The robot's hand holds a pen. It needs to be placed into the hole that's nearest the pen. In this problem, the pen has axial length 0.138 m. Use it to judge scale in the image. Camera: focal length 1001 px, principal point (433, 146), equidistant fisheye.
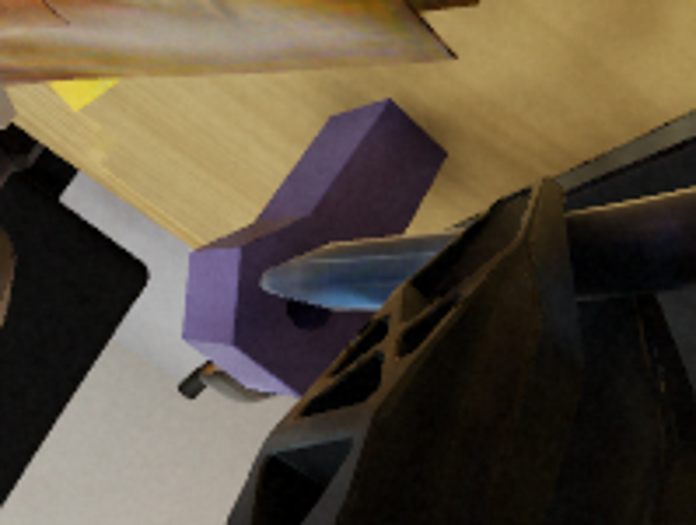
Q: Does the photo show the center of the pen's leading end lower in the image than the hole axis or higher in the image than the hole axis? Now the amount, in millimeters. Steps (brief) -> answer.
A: Leading end at (270, 281), hole at (309, 304)
Gap along the axis ≈ 1.6 mm
Pushed straight in, it lands at (266, 281)
Its miss has a component of 22.9 px toward the top of the picture
Scale that way ≈ 5.88 px/mm
Offset = 22.9 / 5.88 = 3.9 mm
Answer: higher, 3.9 mm

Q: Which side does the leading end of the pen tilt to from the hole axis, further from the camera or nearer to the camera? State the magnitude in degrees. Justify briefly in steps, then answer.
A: Leading end at (270, 281)
50 mm back along its center line: (459, 262)
If it were straight, that would be at (448, 276)
The difference has a component of 10.9 px further from the camera
At about 6.44 px/mm, that's 10.9 / 6.44 = 1.7 mm
Its back end leans asin(1.7 / 50) = 2° that way, so its leading end points nearer to the camera
Answer: nearer, 2°

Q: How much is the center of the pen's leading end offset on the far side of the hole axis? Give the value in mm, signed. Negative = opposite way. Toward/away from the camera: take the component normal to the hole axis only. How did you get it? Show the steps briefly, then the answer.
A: Leading end at (270, 281), hole at (309, 304)
Gap along the axis ≈ 1.6 mm
Pushed straight in, it lands at (266, 281)
Its miss has a component of 42.8 px nearer to the camera
Scale that way ≈ 5.23 px/mm
Offset = 42.8 / 5.23 = 8.2 mm
Answer: -8.2
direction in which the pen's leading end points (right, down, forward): [-0.61, 0.16, 0.78]
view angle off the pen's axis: 28°
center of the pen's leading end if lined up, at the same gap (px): (314, 304)
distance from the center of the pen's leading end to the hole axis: 9.1 mm
